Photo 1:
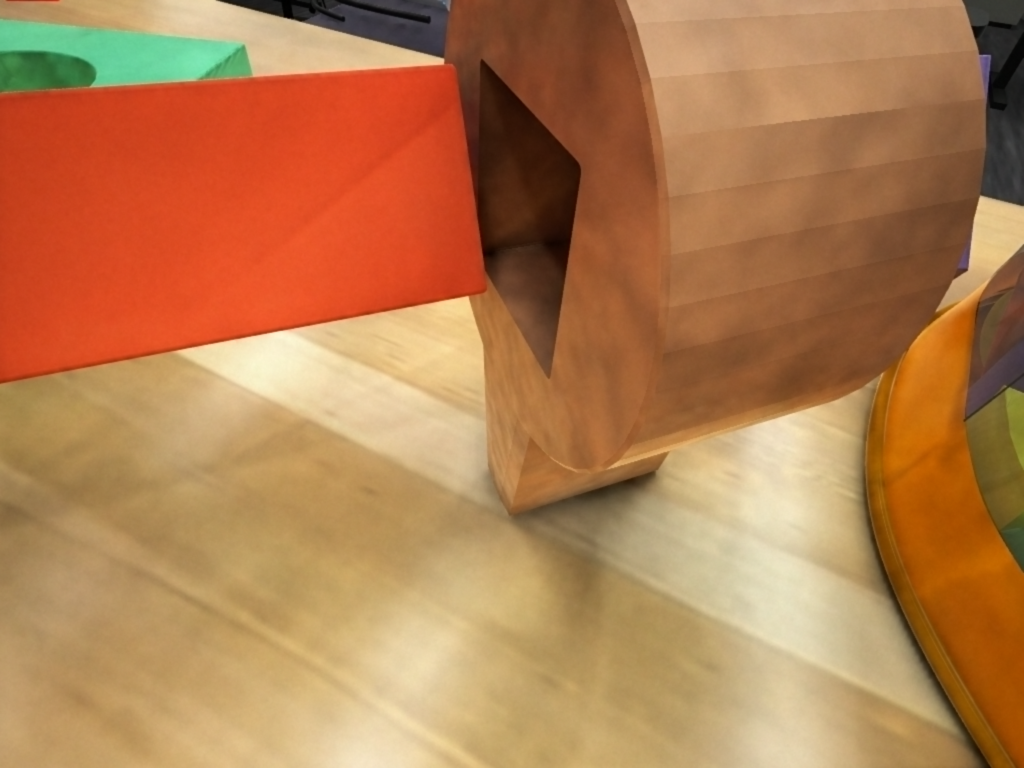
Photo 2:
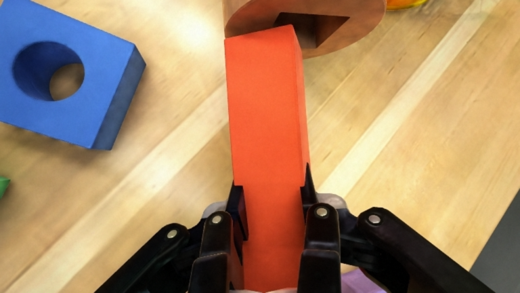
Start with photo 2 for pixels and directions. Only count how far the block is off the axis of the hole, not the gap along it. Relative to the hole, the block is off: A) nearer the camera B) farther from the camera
A
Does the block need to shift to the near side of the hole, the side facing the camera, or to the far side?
far
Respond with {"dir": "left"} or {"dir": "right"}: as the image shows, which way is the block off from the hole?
{"dir": "left"}
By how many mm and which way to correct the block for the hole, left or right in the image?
21 mm right
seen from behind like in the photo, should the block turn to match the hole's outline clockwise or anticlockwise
clockwise
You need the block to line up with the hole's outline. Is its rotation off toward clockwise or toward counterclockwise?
It's off toward counterclockwise.
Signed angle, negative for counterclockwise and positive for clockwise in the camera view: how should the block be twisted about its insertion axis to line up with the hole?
31°
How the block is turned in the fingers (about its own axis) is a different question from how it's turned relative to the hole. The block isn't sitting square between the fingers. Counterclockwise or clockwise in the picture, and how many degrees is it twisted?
Counterclockwise, 8°
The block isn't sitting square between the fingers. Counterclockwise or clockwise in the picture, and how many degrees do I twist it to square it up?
Clockwise, 8°
